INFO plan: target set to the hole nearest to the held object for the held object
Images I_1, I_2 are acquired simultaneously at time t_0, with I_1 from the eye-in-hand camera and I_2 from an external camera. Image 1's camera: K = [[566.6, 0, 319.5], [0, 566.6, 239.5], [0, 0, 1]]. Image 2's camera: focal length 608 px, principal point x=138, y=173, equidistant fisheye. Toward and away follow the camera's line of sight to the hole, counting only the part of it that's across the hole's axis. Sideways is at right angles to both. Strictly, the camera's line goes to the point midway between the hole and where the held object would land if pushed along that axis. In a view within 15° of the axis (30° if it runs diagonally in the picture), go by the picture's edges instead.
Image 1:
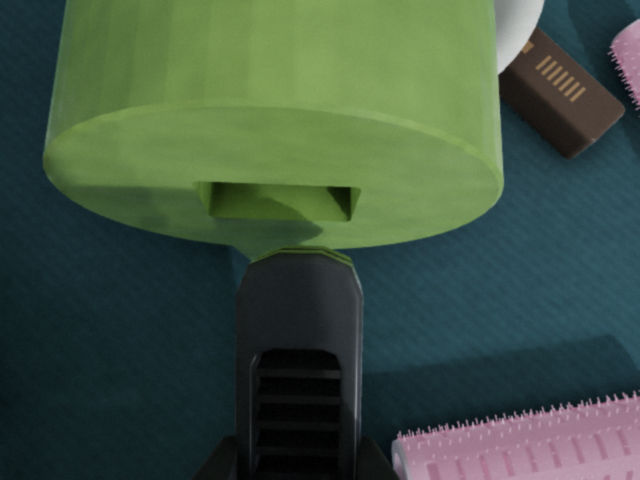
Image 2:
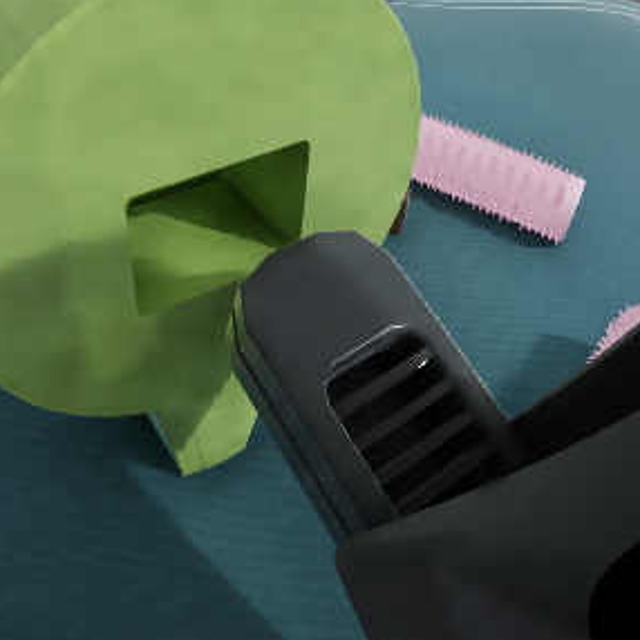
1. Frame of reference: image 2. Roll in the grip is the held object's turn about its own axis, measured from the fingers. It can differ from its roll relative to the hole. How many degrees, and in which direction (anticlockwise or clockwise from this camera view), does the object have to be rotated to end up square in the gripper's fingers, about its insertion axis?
3°, clockwise
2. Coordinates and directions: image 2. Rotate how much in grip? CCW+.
-3°
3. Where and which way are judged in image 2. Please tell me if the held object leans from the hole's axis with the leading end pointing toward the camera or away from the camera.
toward
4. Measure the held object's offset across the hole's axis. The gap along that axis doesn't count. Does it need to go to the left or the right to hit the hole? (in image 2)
left
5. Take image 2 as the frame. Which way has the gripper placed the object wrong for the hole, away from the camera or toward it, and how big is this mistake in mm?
Away from the camera, 5.2 mm.
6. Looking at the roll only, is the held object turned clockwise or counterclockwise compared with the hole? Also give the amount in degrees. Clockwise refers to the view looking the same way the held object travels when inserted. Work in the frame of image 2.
counterclockwise, 4 degrees
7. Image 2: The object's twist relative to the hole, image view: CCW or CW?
CCW
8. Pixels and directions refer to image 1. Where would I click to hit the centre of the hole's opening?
x=278, y=203
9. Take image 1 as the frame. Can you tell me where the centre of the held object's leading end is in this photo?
x=302, y=248
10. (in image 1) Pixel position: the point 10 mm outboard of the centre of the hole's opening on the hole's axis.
x=276, y=260
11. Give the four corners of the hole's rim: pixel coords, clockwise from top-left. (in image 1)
x=190, y=180, x=362, y=187, x=350, y=222, x=210, y=217
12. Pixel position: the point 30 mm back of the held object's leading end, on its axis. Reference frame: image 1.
x=300, y=415
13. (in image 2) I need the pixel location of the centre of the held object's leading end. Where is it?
x=279, y=270
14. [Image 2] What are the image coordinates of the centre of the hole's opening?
x=224, y=230
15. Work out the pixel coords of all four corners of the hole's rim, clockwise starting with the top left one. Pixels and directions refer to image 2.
x=124, y=199, x=311, y=137, x=298, y=254, x=138, y=319
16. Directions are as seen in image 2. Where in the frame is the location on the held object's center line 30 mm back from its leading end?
x=408, y=466
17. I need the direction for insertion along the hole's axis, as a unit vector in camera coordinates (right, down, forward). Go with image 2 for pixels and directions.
[-0.41, -0.49, 0.77]
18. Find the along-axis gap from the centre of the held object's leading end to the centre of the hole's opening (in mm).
7.0 mm
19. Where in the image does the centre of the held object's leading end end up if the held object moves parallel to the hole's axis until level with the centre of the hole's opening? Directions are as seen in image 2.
x=251, y=239
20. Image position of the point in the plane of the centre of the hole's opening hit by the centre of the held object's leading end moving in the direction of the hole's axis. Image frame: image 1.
x=303, y=210
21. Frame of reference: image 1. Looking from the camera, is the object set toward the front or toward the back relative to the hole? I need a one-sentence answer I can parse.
It is set toward the back.
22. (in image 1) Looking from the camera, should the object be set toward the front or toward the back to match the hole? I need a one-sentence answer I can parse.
It should be set toward the front.
